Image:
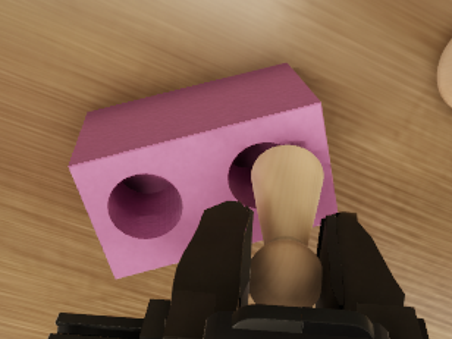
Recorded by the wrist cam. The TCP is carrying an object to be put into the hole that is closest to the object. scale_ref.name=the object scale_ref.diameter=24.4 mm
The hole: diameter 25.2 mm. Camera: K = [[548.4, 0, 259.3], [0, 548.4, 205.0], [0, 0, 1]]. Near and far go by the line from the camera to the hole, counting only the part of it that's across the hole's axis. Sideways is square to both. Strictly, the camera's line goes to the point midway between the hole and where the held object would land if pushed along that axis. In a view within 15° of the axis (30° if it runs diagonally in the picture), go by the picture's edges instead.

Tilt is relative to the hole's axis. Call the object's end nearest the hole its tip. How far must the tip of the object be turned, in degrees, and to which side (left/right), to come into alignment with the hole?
14 degrees, left

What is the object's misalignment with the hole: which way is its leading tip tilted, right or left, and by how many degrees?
Right, 14 degrees

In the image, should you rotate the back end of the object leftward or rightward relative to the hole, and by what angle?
Rightward, 14°

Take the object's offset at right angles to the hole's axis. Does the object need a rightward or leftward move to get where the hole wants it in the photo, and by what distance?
Leftward, 7.2 mm

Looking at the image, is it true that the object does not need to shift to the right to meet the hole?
Yes

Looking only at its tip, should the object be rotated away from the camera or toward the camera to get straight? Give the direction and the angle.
Away from the camera, 2°

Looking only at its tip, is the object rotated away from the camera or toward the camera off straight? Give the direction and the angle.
Toward the camera, 2°

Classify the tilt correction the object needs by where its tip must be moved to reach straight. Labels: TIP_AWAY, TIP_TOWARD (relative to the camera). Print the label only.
TIP_AWAY
